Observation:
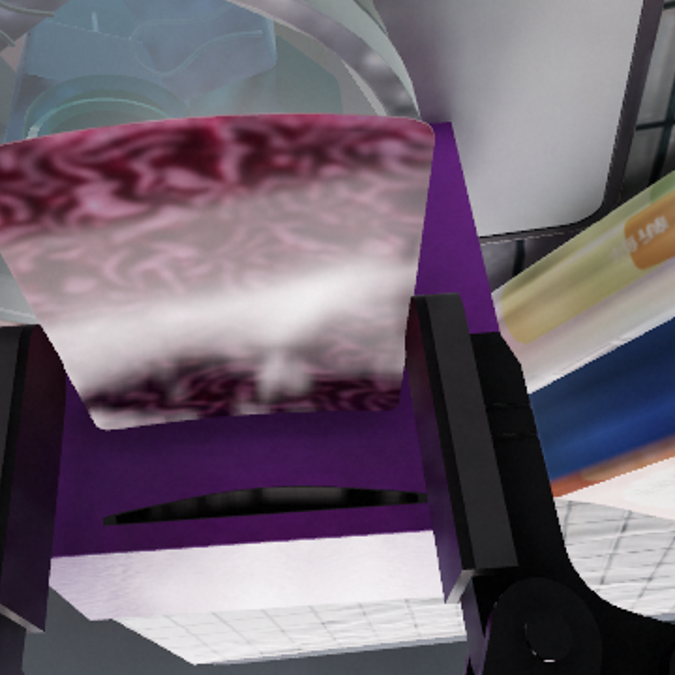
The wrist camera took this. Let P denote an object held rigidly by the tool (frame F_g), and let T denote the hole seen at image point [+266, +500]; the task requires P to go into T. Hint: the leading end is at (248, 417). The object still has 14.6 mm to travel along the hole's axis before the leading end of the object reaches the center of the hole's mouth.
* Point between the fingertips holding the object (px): (229, 352)
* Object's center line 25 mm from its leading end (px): (237, 359)
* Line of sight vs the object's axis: 22 degrees
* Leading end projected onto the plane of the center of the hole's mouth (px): (254, 444)
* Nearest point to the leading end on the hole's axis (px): (260, 476)
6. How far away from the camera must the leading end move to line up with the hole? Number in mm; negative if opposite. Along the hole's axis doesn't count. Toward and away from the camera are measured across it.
-11
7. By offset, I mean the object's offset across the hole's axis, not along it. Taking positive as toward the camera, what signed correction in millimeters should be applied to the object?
+11 mm
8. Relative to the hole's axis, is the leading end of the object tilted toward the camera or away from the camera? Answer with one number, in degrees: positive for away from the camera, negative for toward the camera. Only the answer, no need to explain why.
-1
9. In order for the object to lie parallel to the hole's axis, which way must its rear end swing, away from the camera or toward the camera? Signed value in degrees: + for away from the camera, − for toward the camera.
-1
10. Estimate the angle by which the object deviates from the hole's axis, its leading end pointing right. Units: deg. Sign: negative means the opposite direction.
-1
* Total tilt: 1 degree
